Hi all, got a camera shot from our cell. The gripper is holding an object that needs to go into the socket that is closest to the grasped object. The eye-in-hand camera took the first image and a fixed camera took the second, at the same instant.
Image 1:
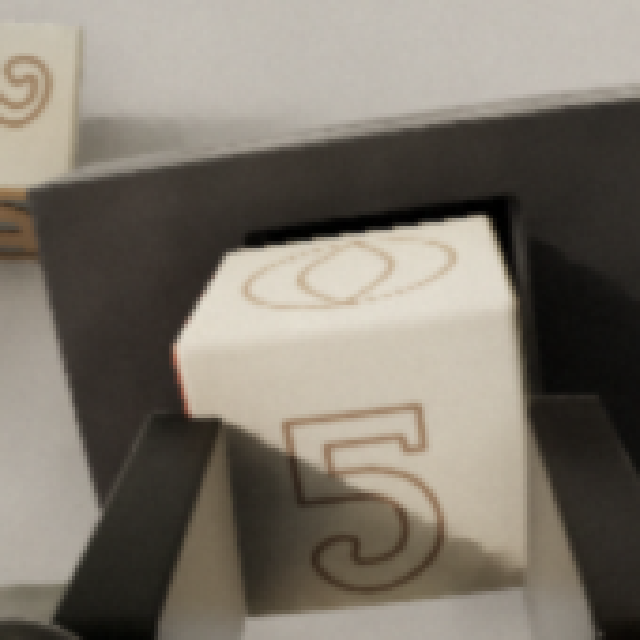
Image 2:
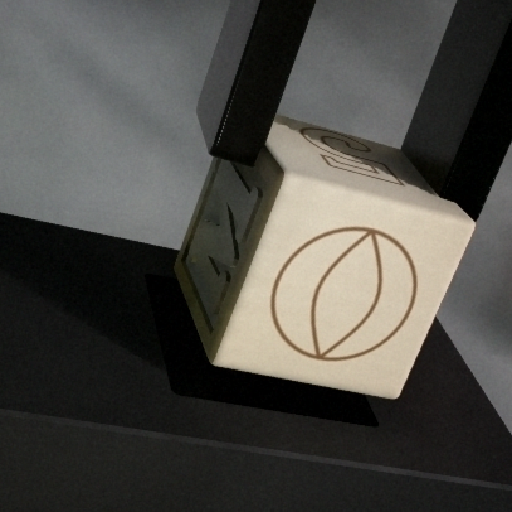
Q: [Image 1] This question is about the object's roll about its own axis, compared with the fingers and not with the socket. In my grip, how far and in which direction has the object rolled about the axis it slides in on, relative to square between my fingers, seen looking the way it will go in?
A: 6° counterclockwise
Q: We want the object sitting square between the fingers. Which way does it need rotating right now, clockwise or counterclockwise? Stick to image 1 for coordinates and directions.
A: It needs rotating clockwise, by 6°.
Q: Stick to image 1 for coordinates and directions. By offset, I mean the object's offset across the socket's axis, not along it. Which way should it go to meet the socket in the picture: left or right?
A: Right
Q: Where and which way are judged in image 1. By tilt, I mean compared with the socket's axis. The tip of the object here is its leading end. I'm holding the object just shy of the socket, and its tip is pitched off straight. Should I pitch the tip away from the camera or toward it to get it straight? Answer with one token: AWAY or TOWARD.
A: AWAY
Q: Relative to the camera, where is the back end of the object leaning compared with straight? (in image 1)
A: Away from the camera
